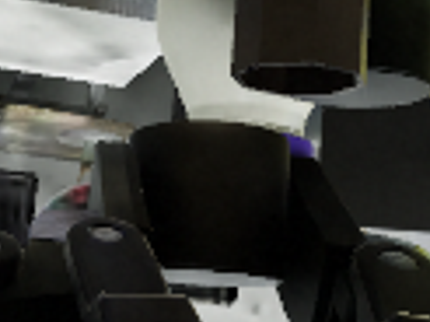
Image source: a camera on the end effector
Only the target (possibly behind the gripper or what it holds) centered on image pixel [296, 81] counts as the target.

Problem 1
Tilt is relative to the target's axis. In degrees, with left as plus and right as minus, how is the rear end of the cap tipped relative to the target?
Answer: -2.1°
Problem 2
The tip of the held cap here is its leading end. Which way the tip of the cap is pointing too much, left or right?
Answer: It points too much to the left.
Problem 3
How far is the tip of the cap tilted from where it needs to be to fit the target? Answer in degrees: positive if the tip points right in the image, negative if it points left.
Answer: -2.1°
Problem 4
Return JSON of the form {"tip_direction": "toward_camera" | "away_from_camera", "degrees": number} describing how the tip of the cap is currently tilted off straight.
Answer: {"tip_direction": "away_from_camera", "degrees": 3.0}
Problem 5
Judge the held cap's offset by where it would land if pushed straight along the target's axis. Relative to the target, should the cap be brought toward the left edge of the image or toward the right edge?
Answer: It should be brought toward the right edge.
